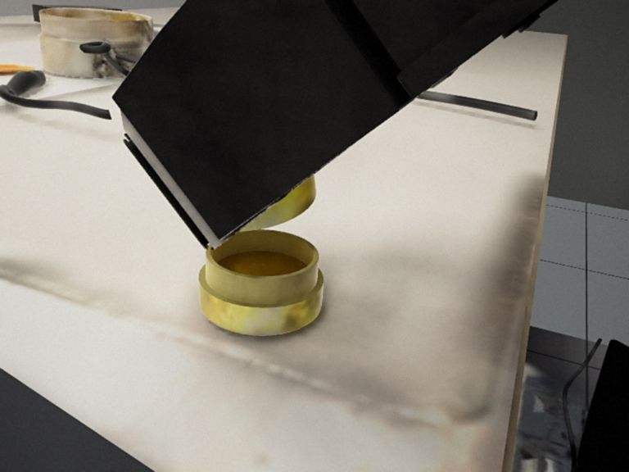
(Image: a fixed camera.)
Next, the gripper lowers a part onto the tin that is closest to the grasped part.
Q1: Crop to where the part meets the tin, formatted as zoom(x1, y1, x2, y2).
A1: zoom(140, 110, 350, 320)
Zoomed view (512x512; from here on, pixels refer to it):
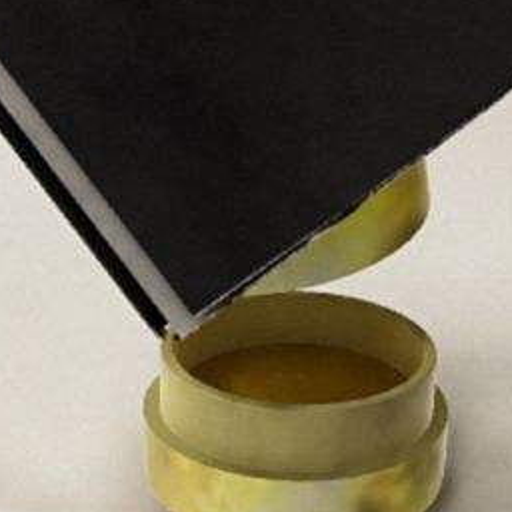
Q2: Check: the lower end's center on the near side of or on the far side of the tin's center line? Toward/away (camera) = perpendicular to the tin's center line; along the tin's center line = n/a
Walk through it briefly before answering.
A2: Lower end at (279, 215), tin at (299, 344)
Gap along the axis ≈ 10.8 mm
Pushed straight on, it lands at (276, 314)
Its miss has a component of 29.3 px to the far side
Scale that way ≈ 4.26 px/mm
Offset = 29.3 / 4.26 = 6.9 mm
=> far side
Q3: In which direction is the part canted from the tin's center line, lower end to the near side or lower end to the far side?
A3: far side
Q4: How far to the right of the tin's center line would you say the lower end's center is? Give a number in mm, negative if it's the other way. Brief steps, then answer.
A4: Lower end at (279, 215), tin at (299, 344)
Gap along the axis ≈ 10.8 mm
Pushed straight on, it lands at (276, 314)
Its miss has a component of 24.5 px left
Scale that way ≈ 10.12 px/mm
Offset = 24.5 / 10.12 = 2.4 mm
=> -2.4
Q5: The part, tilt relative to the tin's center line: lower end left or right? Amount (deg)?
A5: 10° right
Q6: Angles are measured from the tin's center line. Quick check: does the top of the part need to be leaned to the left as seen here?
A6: No.
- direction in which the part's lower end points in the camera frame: [0.11, 0.84, 0.53]
